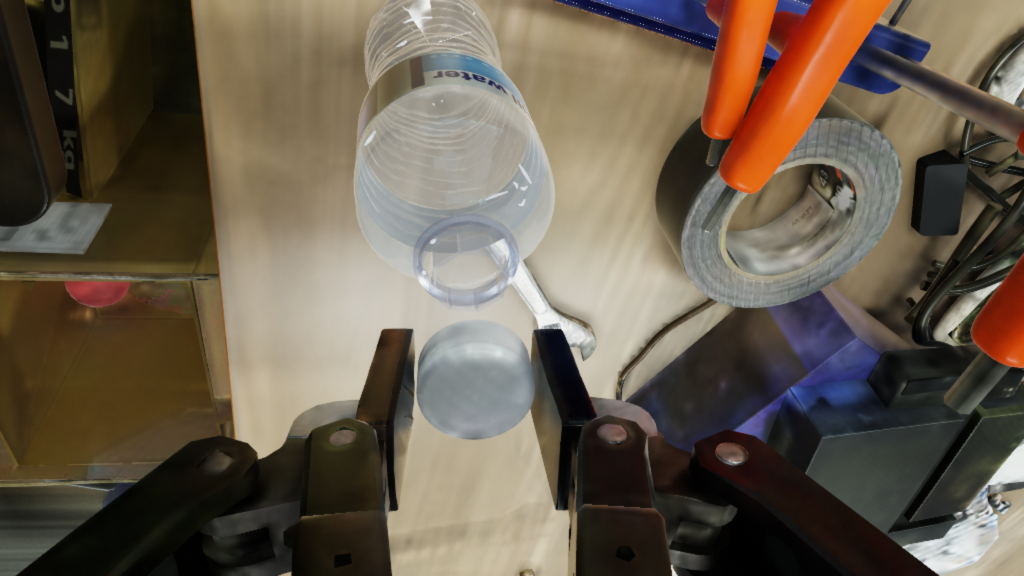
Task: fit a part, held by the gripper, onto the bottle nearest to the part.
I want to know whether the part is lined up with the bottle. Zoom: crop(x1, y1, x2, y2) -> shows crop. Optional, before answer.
crop(340, 170, 600, 430)
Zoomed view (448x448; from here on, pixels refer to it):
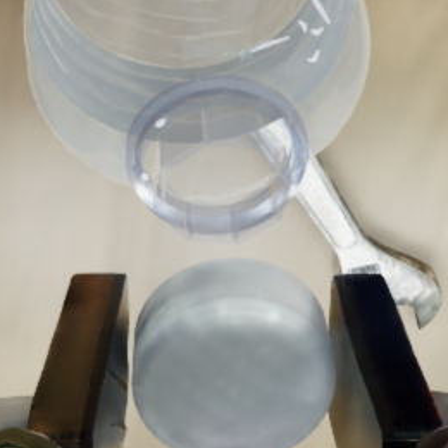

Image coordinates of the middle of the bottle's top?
(222, 194)

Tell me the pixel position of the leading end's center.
(231, 340)

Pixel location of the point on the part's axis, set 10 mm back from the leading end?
(233, 388)

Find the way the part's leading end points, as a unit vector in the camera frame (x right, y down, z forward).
[-0.07, -0.50, 0.86]

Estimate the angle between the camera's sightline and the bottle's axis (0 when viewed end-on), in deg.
39°

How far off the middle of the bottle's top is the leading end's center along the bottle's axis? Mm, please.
28.8 mm

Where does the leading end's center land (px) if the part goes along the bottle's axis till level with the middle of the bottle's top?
(214, 206)

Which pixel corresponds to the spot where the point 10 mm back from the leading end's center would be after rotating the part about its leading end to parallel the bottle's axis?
(238, 397)

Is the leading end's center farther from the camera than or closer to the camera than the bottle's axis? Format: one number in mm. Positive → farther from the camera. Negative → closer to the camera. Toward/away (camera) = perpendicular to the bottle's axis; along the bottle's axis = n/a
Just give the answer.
2.2

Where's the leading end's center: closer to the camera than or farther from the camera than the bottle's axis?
farther

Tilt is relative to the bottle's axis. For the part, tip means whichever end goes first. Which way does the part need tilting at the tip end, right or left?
Left

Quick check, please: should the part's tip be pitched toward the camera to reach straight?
Yes

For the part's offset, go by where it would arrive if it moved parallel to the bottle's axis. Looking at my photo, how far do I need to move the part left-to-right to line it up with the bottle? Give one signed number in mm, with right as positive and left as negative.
+1.4 mm

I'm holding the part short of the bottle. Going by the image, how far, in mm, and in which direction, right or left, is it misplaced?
1.4 mm, left
